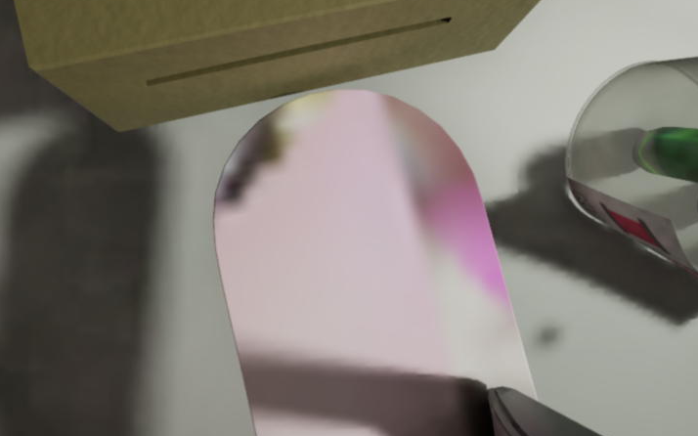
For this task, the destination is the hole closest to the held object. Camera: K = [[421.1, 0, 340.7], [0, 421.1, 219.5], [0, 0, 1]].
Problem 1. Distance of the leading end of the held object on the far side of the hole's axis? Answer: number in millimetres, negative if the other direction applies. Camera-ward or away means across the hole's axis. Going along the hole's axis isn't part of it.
11.1

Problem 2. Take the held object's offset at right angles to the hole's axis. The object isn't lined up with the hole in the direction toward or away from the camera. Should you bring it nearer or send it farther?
Nearer

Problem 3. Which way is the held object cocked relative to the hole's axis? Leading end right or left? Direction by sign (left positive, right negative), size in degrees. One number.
-1

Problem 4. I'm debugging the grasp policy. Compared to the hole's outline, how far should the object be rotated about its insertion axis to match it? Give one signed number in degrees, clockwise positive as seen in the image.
5°

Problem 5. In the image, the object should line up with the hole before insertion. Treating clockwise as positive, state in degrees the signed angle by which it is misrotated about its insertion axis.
-5°
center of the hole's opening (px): (303, 50)
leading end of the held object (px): (315, 92)
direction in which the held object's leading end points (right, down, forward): [-0.25, -0.97, 0.07]
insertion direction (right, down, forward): [-0.26, -0.96, 0.07]
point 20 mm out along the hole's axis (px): (337, 173)
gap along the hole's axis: 2.8 mm
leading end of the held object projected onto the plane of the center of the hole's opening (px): (311, 78)
